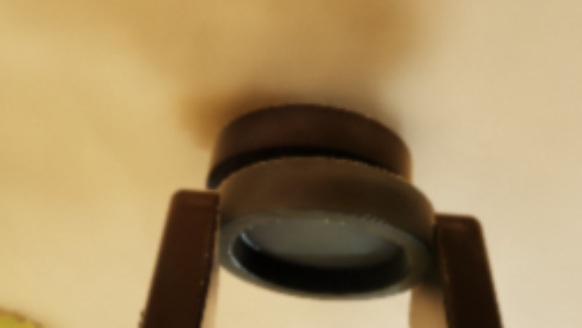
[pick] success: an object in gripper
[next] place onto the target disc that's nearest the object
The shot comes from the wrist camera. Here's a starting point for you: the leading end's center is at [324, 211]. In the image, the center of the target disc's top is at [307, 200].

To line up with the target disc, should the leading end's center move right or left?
left
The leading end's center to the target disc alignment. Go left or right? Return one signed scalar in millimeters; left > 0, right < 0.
+3
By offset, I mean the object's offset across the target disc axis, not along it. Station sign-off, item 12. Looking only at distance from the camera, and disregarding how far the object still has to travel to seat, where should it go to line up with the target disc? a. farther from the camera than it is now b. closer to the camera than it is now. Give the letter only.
a
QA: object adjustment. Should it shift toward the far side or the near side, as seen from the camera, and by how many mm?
Far side, 6 mm
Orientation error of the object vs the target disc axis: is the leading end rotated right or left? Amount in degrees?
1° right
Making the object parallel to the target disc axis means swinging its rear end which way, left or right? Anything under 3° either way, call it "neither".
neither
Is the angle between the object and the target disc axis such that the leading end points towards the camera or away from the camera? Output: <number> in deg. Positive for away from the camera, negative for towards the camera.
-1
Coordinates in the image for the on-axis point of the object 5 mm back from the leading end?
[321, 243]
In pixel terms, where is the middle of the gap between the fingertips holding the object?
[319, 248]
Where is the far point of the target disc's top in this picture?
[305, 244]
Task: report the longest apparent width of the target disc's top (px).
207
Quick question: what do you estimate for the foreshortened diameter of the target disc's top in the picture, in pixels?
97
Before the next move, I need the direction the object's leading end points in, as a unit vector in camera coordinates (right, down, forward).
[0.11, -0.82, 0.57]
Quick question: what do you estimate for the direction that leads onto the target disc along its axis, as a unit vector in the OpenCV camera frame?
[0.09, -0.81, 0.58]
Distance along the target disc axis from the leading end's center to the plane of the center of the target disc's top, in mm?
5 mm
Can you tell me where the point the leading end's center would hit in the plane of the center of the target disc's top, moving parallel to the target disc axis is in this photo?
[326, 181]
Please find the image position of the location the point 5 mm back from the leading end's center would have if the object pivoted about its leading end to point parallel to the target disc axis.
[321, 243]
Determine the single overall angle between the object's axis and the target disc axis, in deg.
1
